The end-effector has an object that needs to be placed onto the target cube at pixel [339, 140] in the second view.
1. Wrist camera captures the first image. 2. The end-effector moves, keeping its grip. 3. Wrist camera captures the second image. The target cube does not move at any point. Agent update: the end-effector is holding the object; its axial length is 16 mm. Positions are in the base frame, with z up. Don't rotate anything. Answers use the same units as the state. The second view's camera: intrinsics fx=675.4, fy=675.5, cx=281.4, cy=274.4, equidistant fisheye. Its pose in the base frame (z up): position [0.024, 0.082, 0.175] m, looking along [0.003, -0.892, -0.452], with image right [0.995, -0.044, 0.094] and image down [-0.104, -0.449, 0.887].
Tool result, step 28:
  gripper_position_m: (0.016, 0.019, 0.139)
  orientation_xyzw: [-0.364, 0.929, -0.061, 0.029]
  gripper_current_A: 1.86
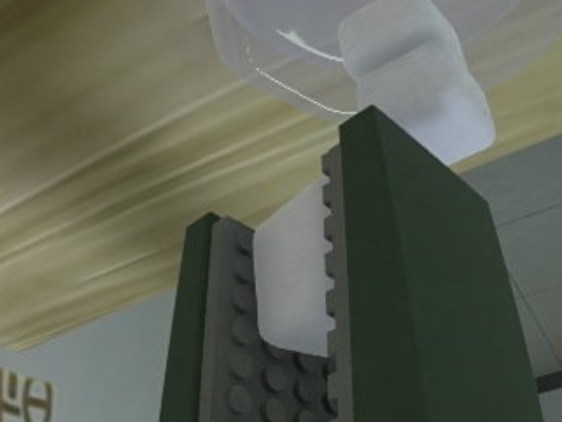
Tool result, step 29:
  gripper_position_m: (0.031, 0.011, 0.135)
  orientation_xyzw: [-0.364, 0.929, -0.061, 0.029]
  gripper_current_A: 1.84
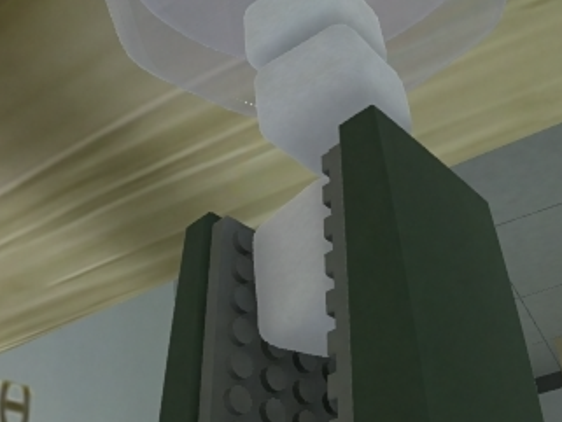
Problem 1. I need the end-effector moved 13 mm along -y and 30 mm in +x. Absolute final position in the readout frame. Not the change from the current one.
(0.061, -0.002, 0.135)
